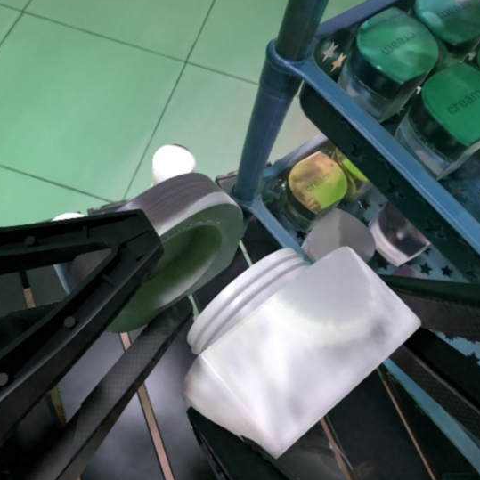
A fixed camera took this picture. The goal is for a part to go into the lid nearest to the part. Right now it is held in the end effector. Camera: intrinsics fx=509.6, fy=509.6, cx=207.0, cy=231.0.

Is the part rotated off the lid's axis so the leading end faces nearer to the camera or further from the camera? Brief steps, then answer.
If it were straight, the part would be seen about 73° from end-on
It's seen about 77° from end-on
Its rear end leans 77 - 73 = 4° further from the camera, so its leading end points nearer to the camera
Answer: Nearer
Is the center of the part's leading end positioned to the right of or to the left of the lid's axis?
Right
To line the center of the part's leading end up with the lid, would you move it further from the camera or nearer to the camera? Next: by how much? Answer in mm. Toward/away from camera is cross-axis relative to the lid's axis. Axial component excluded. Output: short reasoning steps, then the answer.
Leading end at [242, 297], lid at [173, 271]
Gap along the axis ≈ 25.0 mm
Pushed straight in, it lands at [184, 231]
Its miss has a component of 24.1 px nearer to the camera
Scale that way ≈ 1.46 px/mm
Offset = 24.1 / 1.46 = 16.5 mm
Answer: Further, 16.5 mm
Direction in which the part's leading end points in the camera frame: [-0.62, -0.69, 0.36]
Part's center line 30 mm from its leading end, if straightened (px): [325, 391]
